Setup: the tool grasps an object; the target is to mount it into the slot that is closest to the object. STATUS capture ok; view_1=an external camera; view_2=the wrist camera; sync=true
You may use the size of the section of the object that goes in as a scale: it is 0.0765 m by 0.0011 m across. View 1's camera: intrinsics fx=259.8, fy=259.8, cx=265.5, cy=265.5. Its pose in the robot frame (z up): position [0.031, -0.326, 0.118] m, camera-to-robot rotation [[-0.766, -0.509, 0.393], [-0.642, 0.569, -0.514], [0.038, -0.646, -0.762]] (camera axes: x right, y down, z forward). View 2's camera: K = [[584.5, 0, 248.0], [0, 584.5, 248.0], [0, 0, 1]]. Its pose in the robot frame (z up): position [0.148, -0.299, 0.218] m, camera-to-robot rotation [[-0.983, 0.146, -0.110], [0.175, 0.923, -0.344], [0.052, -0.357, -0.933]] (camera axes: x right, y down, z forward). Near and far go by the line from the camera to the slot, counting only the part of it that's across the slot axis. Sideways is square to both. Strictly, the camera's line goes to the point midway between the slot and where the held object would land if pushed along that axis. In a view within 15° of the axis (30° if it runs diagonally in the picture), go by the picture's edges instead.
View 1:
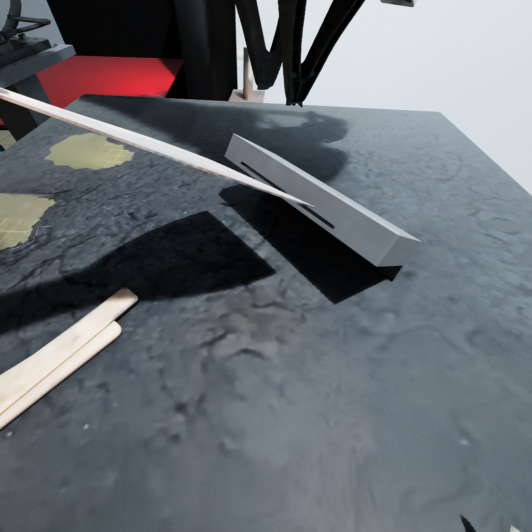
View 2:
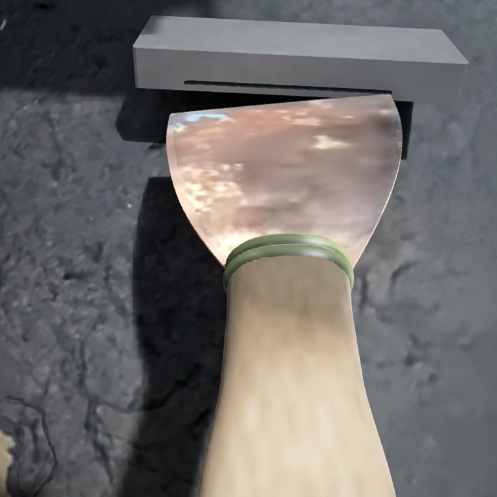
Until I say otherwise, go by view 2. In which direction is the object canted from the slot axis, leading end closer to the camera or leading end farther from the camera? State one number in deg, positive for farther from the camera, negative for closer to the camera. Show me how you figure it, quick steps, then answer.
Leading end at (279, 104)
50 mm back along its center line: (280, 173)
If it were straight, that would be at (281, 173)
The difference has a component of 0.6 px closer to the camera
At about 3.16 px/mm, that's 0.6 / 3.16 = 0.2 mm
Its tail end leans asin(0.2 / 50) = 0° that way
Answer: 0

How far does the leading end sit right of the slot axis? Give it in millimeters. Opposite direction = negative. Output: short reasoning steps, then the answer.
Leading end at (279, 104), slot at (287, 87)
Gap along the axis ≈ 15.7 mm
Pushed straight in, it lands at (278, 87)
Its miss has a component of 9.4 px left
Scale that way ≈ 2.71 px/mm
Offset = 9.4 / 2.71 = 3.5 mm
Answer: -3.5

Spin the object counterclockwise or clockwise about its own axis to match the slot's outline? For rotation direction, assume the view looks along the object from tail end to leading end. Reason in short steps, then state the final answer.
Across its leading end, its midline runs from (171, 113) to (390, 94)
Matched to the slot, that would run from (169, 98) to (388, 109)
So it's rolled about 8° counterclockwise
Answer: clockwise
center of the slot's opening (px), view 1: (280, 190)
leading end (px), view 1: (256, 181)
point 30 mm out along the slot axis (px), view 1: (239, 176)
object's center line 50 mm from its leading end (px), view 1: (159, 147)
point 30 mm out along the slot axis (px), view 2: (290, 120)
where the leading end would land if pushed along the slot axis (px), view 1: (276, 187)
